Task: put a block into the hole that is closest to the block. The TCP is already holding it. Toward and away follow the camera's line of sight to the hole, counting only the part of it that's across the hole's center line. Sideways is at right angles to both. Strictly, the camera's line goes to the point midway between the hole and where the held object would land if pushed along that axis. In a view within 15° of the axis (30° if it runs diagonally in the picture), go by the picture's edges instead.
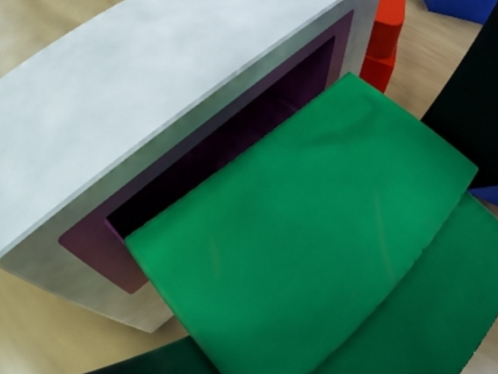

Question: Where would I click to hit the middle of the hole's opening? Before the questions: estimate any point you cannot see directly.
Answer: [243, 157]

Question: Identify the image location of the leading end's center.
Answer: [255, 182]

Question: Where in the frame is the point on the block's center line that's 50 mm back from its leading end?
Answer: [413, 335]

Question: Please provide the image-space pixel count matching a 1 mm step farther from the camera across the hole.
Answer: 1.6

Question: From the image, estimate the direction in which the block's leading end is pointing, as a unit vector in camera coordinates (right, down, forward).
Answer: [-0.60, -0.59, 0.54]

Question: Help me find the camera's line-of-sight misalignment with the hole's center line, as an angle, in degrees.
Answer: 68°

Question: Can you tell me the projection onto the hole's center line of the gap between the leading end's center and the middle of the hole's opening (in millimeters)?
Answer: 5.3 mm

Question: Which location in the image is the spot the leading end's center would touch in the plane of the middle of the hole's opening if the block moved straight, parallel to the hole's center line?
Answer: [239, 168]

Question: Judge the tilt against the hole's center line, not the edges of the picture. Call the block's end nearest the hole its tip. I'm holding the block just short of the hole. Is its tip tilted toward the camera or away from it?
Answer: Away from the camera.

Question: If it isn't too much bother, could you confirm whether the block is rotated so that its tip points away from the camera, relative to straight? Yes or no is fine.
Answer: Yes

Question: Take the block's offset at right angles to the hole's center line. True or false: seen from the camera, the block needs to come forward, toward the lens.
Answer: True

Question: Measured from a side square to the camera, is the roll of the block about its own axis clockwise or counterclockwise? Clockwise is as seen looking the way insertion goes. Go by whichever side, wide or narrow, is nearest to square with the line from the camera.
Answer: Clockwise

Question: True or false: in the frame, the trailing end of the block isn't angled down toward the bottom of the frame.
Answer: False

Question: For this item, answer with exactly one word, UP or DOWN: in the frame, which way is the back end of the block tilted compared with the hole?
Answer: DOWN

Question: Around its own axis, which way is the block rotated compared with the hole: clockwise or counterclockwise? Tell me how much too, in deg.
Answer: Counterclockwise, 1°
